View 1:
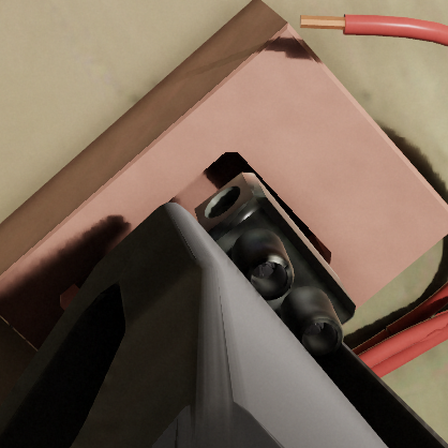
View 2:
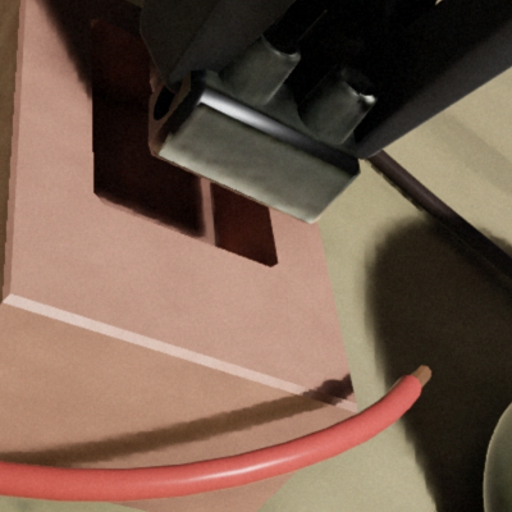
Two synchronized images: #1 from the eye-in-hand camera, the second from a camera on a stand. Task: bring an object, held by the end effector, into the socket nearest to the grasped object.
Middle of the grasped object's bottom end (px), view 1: x=200, y=292
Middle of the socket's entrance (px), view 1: x=196, y=279
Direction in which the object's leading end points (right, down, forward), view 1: [-0.08, -0.22, 0.97]
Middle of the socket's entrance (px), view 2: x=181, y=137
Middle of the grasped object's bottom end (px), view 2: x=226, y=107
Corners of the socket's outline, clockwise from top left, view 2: x=90, y=14, x=248, y=89, x=279, y=271, x=93, y=200
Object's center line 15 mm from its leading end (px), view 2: x=301, y=15
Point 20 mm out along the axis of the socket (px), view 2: x=280, y=16
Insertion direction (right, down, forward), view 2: [-0.64, 0.68, 0.36]
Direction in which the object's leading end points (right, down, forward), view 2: [-0.63, 0.68, 0.37]
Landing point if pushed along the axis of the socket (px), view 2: x=192, y=147
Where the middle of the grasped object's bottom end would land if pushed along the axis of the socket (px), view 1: x=194, y=268
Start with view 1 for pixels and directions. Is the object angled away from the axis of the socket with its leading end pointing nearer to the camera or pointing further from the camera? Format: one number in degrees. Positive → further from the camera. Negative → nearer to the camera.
0
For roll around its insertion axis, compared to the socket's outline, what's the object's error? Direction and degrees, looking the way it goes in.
Clockwise 4°
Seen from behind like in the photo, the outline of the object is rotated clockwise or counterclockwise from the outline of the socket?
clockwise
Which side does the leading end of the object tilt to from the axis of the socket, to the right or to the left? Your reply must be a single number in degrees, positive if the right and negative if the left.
-1
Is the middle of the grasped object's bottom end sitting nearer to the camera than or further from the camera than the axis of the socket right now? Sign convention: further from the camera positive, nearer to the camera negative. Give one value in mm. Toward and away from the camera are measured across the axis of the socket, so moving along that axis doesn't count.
-1.8
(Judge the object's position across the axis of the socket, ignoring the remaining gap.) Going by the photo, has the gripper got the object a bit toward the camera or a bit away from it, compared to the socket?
A bit toward the camera, 1.8 mm.
